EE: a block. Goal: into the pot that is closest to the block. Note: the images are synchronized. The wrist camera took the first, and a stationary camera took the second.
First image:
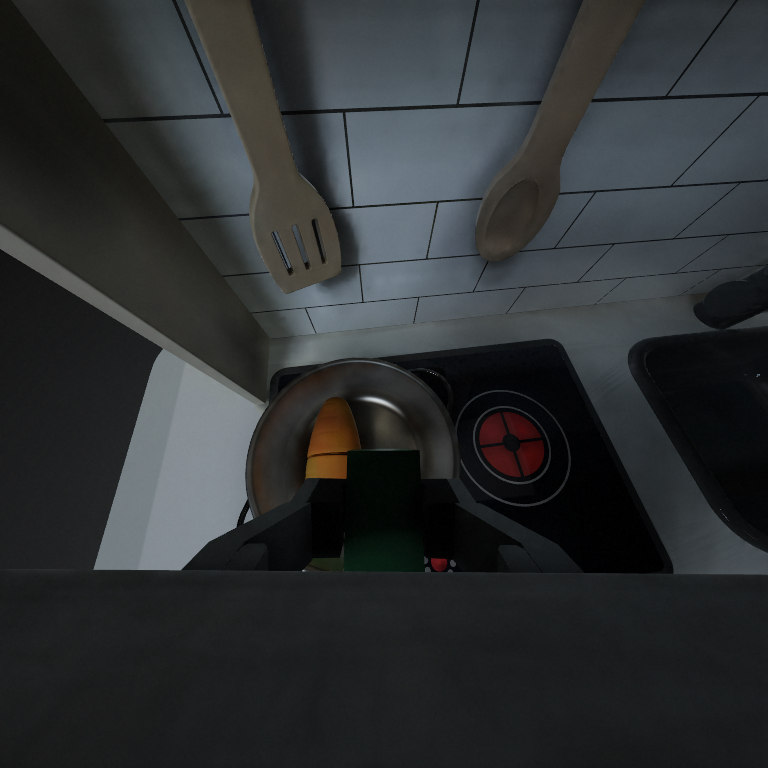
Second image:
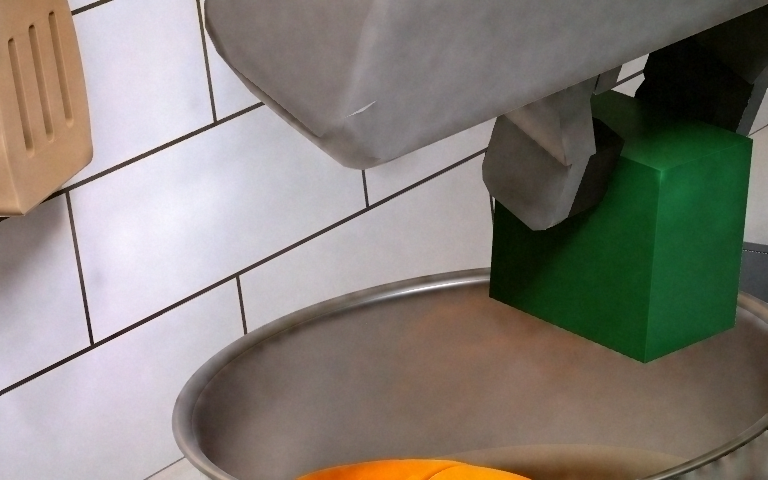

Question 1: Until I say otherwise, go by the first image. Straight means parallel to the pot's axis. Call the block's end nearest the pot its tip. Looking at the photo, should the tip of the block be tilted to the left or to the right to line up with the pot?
To the right.

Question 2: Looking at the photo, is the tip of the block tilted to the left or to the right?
To the left.

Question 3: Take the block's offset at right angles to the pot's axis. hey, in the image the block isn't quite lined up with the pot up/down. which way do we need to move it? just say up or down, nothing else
up

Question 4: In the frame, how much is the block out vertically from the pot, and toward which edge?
20.5 mm, toward the bottom edge

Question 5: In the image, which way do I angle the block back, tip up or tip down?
Tip down
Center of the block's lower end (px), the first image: [377, 490]
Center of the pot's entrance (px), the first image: [354, 449]
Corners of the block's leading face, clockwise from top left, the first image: [352, 449], [402, 448], [404, 533], [349, 536]
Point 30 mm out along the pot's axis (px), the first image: [346, 441]
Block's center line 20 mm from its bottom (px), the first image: [380, 499]
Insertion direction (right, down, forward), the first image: [-0.01, 0.39, 0.92]
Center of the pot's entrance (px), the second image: [487, 376]
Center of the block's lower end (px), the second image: [610, 312]
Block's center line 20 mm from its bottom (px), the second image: [618, 212]
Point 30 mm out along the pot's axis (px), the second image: [471, 228]
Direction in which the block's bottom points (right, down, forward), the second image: [-0.04, 0.92, 0.38]
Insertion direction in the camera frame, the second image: [0.11, 0.94, 0.33]
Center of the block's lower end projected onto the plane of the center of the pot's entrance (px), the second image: [616, 373]
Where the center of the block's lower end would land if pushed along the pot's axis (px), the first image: [378, 489]

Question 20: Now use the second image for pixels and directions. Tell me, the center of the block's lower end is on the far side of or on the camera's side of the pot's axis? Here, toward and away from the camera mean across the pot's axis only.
Camera's side

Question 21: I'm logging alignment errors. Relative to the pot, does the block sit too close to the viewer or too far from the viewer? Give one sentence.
It sits too close to the viewer.
